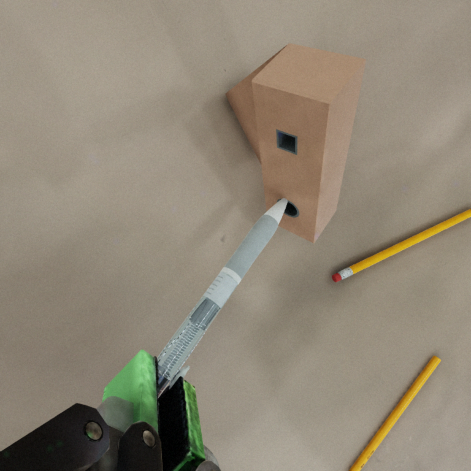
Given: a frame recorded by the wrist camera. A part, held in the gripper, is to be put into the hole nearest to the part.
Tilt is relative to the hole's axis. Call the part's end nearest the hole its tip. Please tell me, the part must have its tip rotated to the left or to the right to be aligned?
To the right.
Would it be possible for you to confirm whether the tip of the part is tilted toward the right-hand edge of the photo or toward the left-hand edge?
It is tilted toward the left-hand edge.
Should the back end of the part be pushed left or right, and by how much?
Left, 1.6°
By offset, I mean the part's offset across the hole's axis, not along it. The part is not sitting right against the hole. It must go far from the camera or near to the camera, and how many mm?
Far from the camera, by 5.7 mm.
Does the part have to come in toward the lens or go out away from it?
out
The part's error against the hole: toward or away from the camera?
Toward
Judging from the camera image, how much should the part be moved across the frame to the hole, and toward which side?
4.0 mm toward the right
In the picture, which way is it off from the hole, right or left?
left
